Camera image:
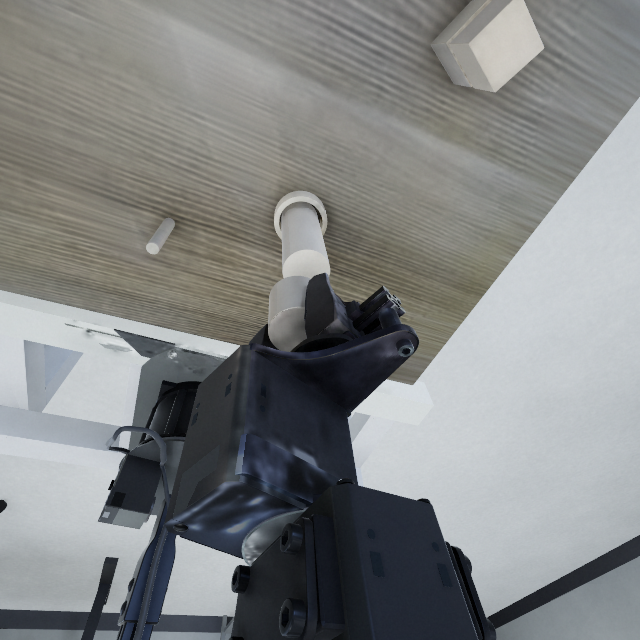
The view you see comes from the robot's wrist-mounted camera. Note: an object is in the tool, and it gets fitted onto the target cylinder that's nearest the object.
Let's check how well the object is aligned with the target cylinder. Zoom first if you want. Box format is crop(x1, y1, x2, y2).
crop(210, 220, 360, 370)
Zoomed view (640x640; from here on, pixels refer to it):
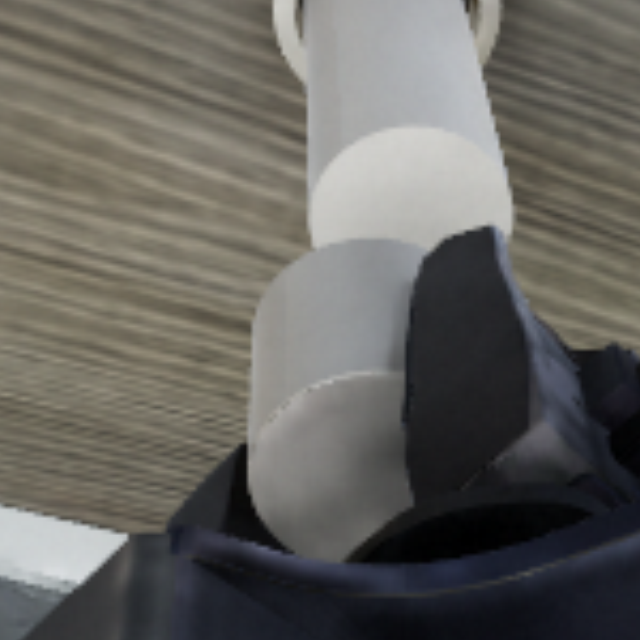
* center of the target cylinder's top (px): [411, 220]
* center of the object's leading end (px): [370, 339]
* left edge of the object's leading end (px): [253, 350]
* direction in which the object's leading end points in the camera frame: [-0.10, -0.58, 0.81]
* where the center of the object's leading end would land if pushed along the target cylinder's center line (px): [362, 219]

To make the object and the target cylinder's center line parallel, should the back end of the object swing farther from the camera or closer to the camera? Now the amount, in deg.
0°

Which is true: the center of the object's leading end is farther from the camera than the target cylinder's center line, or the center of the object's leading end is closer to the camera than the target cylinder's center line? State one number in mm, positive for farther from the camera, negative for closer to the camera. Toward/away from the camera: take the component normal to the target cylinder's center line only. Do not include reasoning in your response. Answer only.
-0.8
